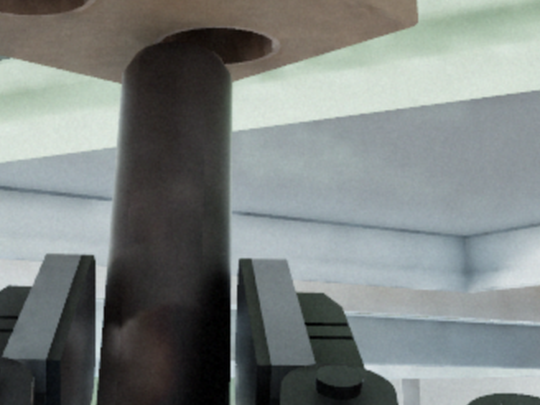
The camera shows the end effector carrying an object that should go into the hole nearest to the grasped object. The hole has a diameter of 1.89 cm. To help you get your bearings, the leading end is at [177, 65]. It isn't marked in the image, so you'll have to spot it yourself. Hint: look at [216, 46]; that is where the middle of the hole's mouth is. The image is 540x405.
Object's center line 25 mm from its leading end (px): [171, 208]
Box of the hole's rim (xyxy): [159, 28, 274, 64]
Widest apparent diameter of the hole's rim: 115 px
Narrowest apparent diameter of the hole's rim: 36 px
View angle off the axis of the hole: 71.8°
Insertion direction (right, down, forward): [0.01, -0.97, 0.26]
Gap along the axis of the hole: 0.003 m
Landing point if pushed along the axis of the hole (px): [178, 45]
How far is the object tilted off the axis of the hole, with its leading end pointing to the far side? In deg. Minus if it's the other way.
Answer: +12.9
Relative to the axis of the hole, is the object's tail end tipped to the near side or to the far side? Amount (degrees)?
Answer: 12.9° to the near side
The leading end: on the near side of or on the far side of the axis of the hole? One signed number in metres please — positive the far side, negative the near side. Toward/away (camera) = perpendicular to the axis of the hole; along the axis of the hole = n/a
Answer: 0.000
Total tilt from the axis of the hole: 13.0°
